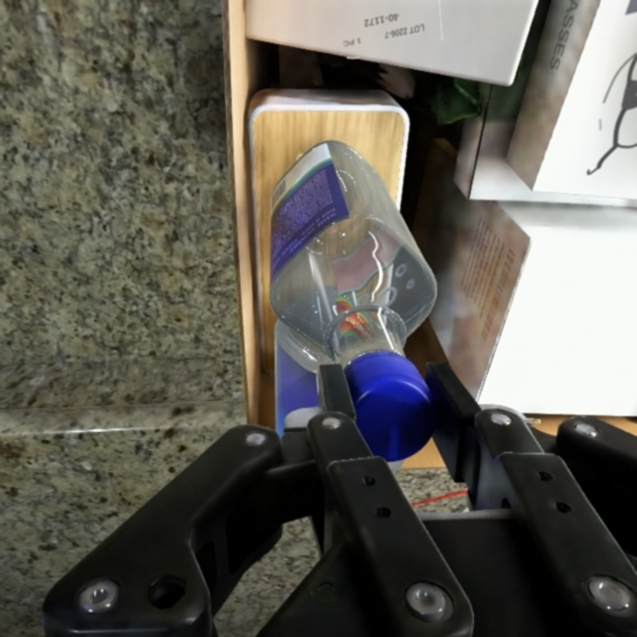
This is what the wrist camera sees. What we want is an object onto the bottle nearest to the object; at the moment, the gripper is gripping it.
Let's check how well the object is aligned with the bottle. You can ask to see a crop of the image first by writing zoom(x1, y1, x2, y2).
zoom(270, 310, 430, 470)
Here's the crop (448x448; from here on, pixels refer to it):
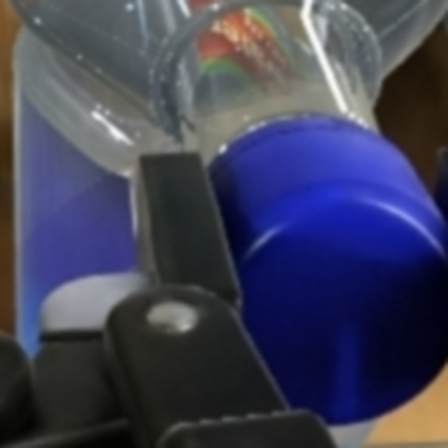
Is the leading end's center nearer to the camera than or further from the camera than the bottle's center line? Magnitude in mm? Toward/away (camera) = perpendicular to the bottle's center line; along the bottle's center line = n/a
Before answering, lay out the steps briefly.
Leading end at [305, 231], bottle at [290, 182]
Gap along the axis ≈ 7.3 mm
Pushed straight on, it lands at [295, 192]
Its miss has a component of 10.1 px further from the camera
Scale that way ≈ 5.9 px/mm
Offset = 10.1 / 5.9 = 1.7 mm
=> 1.7 mm further
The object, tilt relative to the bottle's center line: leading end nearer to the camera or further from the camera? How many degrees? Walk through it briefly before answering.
If it were straight, the object would be seen about 44° from end-on
It's seen about 27° from end-on
Its tail end leans 44 - 27 = 17° nearer to the camera, so its leading end points further from the camera
=> 17° further
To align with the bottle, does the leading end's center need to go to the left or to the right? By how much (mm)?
0.2 mm left
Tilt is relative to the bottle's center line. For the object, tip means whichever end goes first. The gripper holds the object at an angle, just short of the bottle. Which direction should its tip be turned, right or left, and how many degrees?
Right, 4 degrees
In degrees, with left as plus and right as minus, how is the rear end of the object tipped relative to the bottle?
-4°
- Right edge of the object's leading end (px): [425, 199]
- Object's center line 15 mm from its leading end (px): [328, 287]
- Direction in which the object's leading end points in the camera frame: [-0.06, -0.29, 0.96]
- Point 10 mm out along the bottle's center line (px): [304, 237]
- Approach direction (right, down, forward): [-0.08, -0.56, 0.82]
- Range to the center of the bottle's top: 18.2 cm
